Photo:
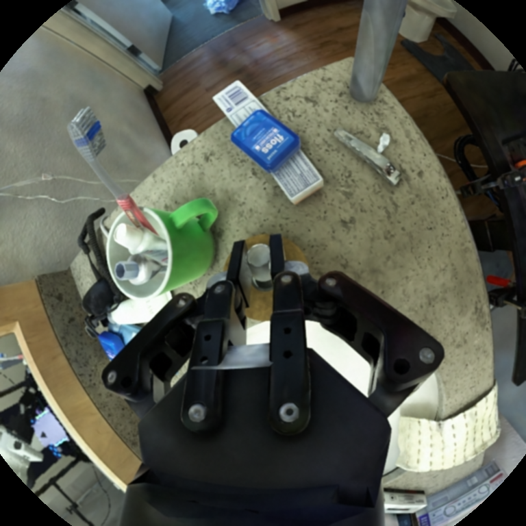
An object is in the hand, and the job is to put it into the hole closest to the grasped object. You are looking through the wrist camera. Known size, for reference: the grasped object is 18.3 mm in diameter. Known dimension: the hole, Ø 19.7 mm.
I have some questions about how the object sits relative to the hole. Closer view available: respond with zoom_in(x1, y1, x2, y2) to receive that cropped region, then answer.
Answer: zoom_in(210, 220, 310, 320)
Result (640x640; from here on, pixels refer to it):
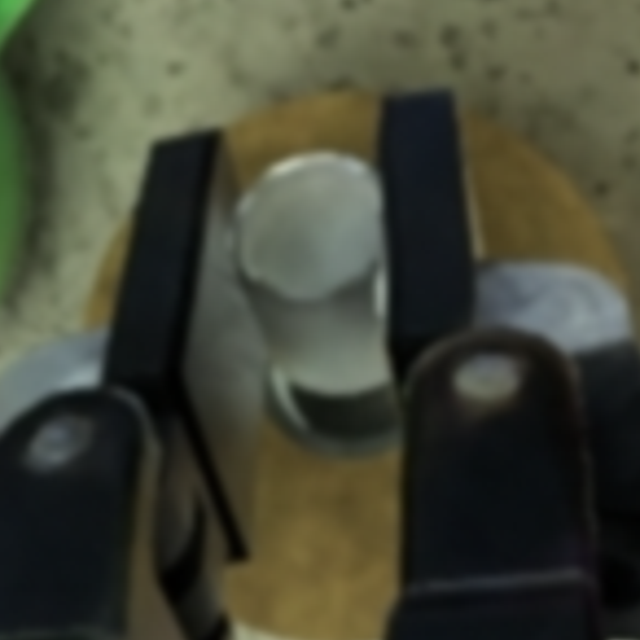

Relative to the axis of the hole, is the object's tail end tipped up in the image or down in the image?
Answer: Up

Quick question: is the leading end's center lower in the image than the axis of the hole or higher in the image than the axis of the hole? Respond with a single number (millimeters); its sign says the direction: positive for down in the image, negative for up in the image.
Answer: -0.6
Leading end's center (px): (346, 313)
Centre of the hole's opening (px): (352, 360)
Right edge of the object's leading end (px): (437, 308)
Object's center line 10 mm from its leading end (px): (328, 270)
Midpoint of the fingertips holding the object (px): (325, 196)
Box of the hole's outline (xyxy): [271, 280, 433, 440]
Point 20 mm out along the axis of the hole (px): (329, 333)

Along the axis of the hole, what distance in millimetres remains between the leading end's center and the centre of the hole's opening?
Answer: Can't tell exactly when looking along the axis: about 18 to 37 mm. A side view would help.
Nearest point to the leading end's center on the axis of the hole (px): (318, 319)
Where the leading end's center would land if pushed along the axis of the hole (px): (376, 355)
